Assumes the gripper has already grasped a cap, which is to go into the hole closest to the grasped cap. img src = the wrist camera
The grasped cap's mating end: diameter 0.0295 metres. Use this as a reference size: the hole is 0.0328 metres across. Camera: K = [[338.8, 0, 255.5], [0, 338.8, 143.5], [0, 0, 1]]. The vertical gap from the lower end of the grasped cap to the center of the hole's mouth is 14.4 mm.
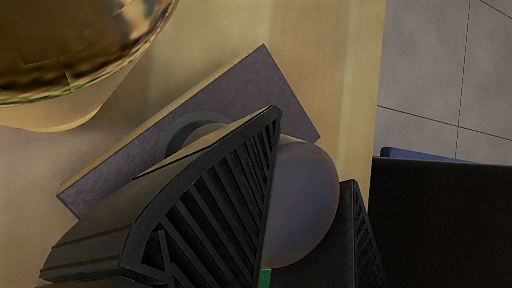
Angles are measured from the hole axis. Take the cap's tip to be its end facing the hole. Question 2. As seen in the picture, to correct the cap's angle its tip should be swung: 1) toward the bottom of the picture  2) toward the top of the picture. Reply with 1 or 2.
1
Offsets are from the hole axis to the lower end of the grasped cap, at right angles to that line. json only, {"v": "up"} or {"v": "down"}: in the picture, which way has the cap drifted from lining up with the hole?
{"v": "up"}
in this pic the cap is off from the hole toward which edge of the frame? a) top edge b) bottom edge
a
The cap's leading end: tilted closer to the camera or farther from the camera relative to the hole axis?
closer
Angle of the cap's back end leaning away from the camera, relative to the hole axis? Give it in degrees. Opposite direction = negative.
+7
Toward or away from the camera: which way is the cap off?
Toward the camera
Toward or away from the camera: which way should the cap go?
Away from the camera
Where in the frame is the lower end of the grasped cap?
[213, 160]
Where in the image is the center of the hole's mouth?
[206, 161]
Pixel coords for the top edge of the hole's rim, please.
[213, 120]
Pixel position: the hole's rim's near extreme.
[164, 154]
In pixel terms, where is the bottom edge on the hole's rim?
[198, 203]
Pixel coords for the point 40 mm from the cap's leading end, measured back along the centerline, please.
[280, 202]
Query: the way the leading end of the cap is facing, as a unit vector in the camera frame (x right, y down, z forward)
[-0.52, -0.23, 0.82]
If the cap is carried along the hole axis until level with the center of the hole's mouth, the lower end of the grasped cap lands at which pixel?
[200, 157]
